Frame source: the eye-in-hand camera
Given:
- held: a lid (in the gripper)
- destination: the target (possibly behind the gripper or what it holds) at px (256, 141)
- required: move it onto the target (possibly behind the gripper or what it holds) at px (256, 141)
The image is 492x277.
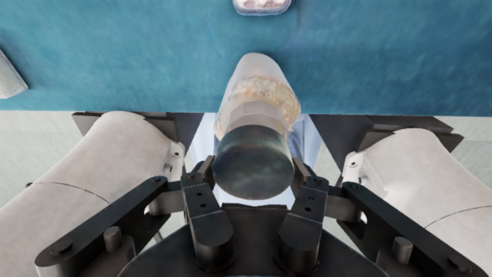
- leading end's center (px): (253, 154)
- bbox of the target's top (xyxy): [223, 111, 288, 165]
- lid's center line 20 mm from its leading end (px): (253, 172)
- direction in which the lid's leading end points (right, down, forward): [0.04, -0.58, 0.81]
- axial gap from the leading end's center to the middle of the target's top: 3.6 mm
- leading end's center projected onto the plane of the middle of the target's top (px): (253, 152)
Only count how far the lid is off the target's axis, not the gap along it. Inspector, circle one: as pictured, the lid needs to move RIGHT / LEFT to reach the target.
Right
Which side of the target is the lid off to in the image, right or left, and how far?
Left, 2.9 mm
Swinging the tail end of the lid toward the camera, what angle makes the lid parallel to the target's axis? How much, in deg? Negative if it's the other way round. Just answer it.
+1
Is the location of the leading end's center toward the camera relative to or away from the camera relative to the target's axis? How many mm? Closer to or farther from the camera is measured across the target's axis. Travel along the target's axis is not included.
away, 11.5 mm
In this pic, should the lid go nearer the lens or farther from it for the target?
Nearer
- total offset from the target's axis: 11.9 mm
